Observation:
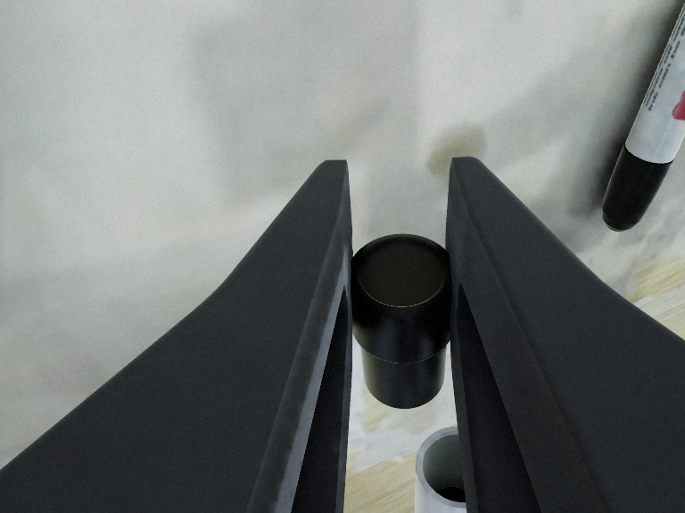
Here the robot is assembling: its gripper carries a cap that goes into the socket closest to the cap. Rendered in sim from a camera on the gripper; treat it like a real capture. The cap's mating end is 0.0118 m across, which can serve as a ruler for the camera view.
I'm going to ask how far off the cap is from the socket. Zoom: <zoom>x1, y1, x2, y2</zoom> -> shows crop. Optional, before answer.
<zoom>270, 103, 680, 513</zoom>
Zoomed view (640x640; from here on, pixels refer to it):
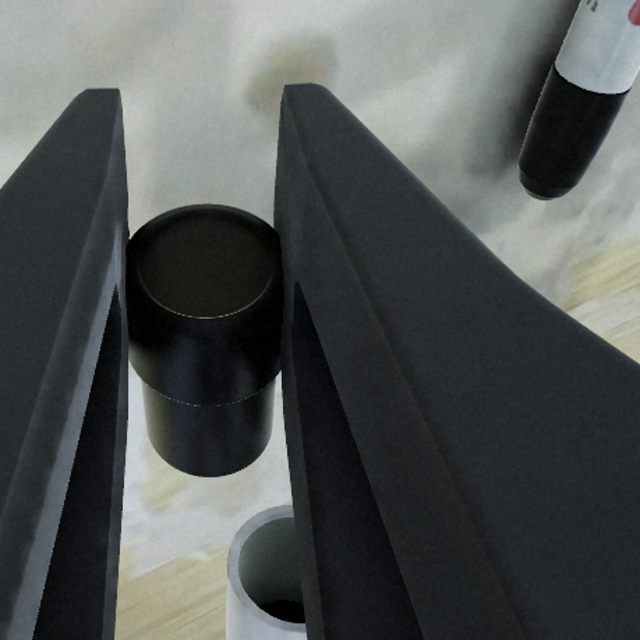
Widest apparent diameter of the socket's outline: 123 px
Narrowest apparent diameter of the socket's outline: 107 px
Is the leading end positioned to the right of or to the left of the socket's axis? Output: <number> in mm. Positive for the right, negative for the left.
-9
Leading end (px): [209, 423]
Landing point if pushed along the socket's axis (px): [209, 517]
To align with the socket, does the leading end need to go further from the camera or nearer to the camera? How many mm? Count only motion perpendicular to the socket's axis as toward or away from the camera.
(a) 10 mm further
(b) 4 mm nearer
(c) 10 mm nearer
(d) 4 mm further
b
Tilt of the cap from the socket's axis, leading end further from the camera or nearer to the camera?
Further
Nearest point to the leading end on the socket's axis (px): [308, 473]
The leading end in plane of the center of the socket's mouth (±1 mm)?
No
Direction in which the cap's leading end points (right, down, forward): [0.08, 0.65, 0.76]
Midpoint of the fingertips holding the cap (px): [200, 148]
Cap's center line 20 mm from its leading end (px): [206, 293]
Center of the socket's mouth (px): [297, 565]
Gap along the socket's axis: 17 mm
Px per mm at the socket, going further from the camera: 9.1
